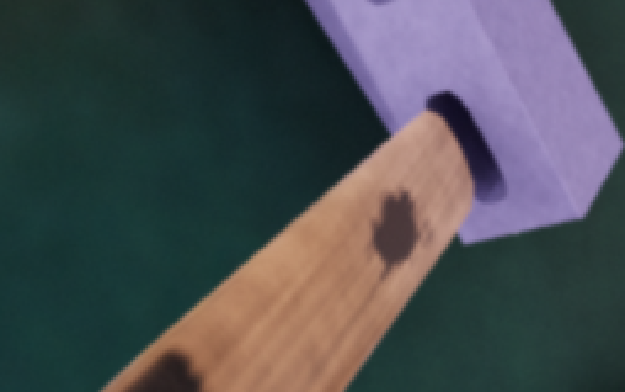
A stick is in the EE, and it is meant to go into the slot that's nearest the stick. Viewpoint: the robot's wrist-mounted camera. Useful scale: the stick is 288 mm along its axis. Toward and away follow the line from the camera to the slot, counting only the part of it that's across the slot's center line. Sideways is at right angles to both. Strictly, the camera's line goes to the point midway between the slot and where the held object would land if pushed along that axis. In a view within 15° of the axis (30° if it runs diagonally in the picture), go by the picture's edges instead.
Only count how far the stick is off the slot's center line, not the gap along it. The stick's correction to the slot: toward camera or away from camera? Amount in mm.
Away from camera, 6.2 mm.

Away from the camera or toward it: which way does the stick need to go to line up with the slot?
away

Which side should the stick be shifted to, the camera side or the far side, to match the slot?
The far side, 6.2 mm.

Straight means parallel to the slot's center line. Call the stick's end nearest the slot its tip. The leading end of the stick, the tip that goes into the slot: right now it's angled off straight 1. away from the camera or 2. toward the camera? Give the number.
1

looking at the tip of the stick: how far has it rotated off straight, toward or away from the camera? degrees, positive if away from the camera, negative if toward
+9°
